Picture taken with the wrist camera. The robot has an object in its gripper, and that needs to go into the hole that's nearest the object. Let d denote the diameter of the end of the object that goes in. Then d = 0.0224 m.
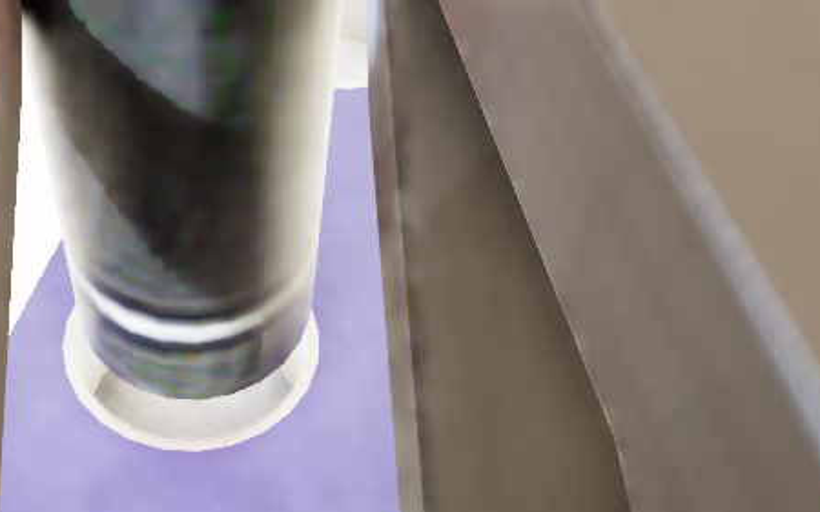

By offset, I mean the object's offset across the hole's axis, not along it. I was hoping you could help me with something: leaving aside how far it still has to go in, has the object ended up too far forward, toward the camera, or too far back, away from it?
forward

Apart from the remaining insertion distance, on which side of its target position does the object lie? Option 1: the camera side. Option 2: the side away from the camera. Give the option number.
1

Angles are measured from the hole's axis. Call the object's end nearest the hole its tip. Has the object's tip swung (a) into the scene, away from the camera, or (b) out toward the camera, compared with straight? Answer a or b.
a
